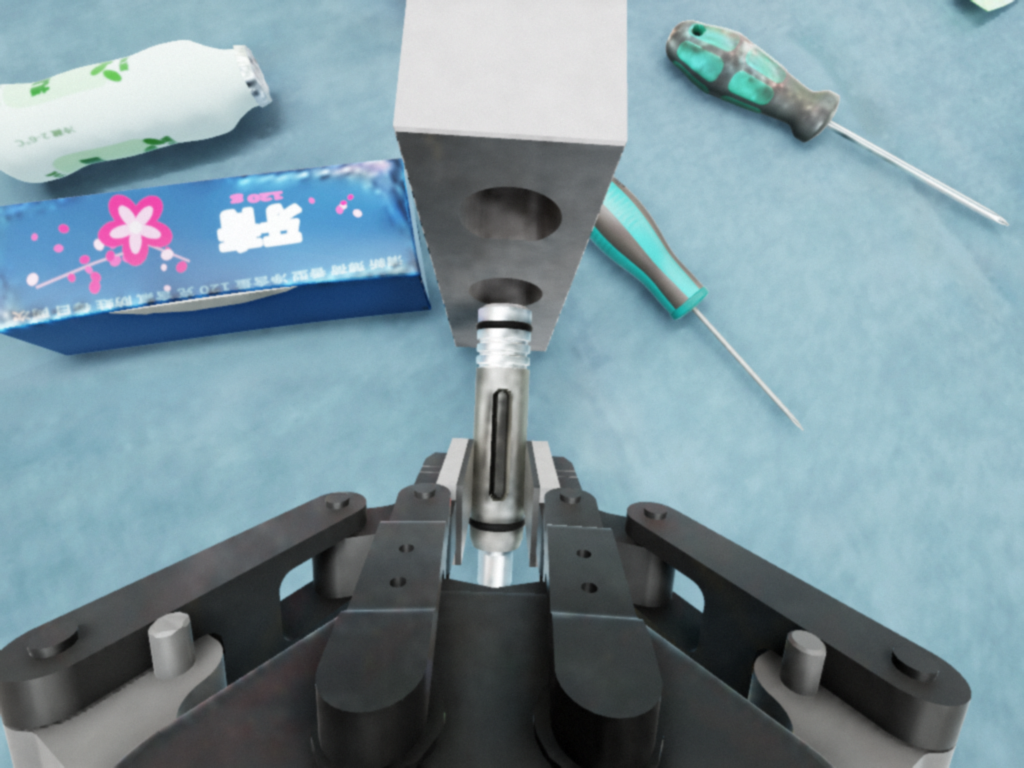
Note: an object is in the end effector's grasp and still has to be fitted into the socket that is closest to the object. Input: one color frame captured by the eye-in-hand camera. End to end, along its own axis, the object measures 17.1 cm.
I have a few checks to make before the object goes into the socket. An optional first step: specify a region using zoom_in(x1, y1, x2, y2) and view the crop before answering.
zoom_in(380, 190, 640, 450)
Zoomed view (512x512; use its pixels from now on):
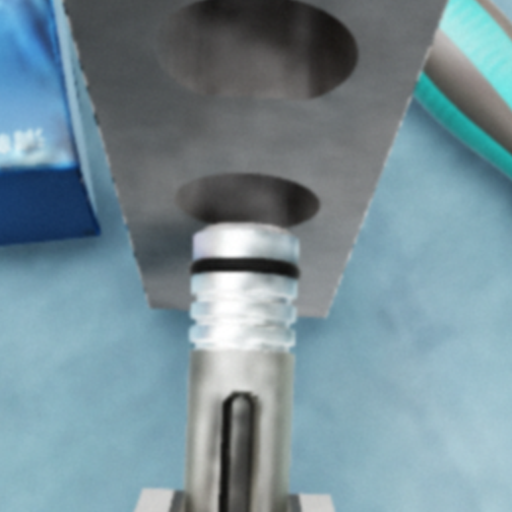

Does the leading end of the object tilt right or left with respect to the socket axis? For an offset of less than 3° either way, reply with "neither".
neither

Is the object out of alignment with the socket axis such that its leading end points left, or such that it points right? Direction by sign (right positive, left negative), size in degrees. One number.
-0.7

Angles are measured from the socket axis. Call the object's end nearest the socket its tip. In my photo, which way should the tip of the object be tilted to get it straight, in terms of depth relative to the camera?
Away from the camera

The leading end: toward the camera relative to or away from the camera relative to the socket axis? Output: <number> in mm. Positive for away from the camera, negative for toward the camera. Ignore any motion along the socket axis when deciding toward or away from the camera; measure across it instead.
4

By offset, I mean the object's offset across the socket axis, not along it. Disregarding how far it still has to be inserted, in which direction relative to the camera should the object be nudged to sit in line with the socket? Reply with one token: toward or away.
toward

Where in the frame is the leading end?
(246, 230)

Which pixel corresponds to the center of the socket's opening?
(247, 203)

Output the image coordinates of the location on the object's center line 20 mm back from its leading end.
(241, 351)

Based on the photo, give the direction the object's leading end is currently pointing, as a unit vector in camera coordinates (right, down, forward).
[0.04, -1.00, 0.02]

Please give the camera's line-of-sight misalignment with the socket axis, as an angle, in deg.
68.0

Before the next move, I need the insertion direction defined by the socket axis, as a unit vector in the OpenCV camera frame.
[0.05, -0.98, 0.20]

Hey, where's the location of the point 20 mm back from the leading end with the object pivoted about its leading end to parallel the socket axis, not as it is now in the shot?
(240, 347)

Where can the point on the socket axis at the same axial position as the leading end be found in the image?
(246, 221)

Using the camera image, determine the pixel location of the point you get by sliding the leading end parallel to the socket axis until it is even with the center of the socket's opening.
(247, 212)
